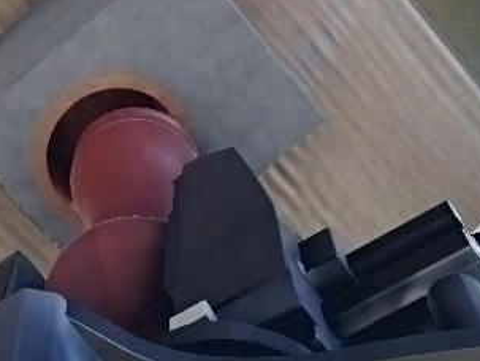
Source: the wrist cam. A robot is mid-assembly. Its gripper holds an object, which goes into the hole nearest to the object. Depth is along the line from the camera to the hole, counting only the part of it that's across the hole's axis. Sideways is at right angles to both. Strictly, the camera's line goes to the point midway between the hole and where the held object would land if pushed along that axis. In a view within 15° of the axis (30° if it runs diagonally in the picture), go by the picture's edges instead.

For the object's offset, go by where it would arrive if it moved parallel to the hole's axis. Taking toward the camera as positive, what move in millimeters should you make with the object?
1.7 mm
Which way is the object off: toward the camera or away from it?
Away from the camera, 1.7 mm.
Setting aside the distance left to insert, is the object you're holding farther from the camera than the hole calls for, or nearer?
Farther
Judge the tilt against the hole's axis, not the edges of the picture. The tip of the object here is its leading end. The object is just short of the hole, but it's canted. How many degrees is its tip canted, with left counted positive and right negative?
-14°
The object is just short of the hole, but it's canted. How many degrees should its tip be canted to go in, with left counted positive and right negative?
+14°
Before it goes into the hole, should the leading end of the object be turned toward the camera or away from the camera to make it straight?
away
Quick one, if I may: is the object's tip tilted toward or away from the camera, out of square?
Toward
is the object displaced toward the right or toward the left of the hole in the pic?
toward the right
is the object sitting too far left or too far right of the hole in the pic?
too far right
